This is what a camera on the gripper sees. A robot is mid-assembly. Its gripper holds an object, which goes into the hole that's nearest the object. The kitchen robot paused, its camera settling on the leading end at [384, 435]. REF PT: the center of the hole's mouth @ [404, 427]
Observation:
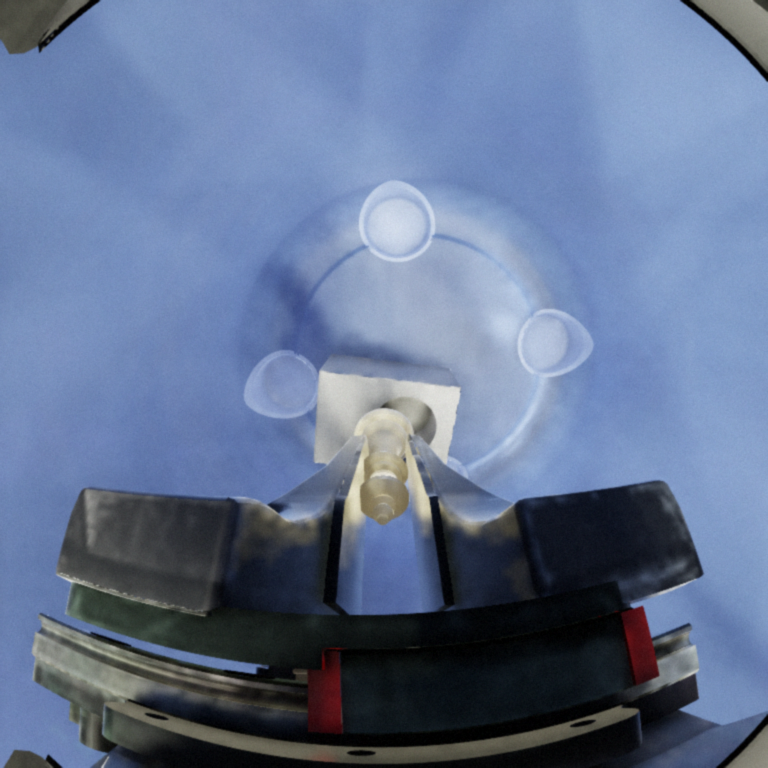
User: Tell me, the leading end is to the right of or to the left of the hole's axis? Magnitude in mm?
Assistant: 9.5 mm left
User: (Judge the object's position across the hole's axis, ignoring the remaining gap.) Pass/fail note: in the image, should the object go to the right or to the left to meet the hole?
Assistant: To the right
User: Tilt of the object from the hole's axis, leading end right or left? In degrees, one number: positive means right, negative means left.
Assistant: 0
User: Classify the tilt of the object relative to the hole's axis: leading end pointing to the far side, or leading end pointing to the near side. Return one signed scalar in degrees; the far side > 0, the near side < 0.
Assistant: -1
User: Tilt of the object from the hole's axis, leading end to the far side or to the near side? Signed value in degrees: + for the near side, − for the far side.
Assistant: 1
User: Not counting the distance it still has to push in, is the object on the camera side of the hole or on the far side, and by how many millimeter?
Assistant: On the camera side, 3.1 mm.
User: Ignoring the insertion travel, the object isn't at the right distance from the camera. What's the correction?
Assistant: Move it farther from the camera.
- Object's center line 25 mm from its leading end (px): [383, 462]
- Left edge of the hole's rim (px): [372, 428]
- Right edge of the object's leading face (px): [413, 434]
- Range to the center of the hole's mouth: 18.2 cm
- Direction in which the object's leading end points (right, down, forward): [0.01, -0.29, 0.96]
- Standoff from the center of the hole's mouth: 15.9 mm
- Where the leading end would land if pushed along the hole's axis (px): [384, 422]
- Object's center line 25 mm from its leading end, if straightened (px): [383, 462]
